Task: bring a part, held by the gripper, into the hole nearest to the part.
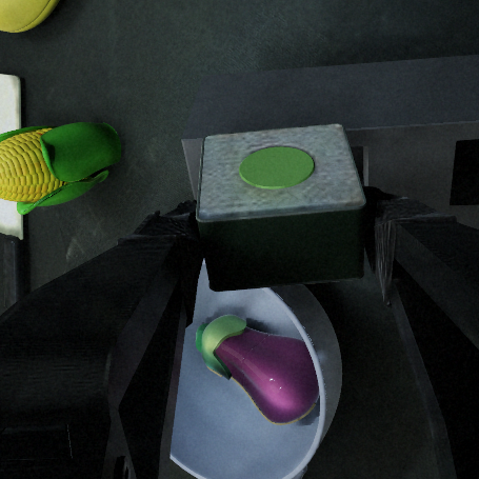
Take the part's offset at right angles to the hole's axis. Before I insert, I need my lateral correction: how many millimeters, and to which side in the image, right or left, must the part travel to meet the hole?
9.0 mm, right
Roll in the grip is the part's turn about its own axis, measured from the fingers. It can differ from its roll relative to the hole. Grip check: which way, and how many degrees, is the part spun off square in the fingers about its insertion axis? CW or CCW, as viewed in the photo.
CCW 3.1°
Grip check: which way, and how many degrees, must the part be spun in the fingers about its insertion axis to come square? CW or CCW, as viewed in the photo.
CW 3.1°
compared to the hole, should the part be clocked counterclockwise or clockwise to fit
counterclockwise
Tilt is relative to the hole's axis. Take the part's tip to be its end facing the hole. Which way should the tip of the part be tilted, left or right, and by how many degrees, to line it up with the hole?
Right, 5.9 degrees
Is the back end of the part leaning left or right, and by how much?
Right, 5.9°
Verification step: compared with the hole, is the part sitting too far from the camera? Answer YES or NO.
NO
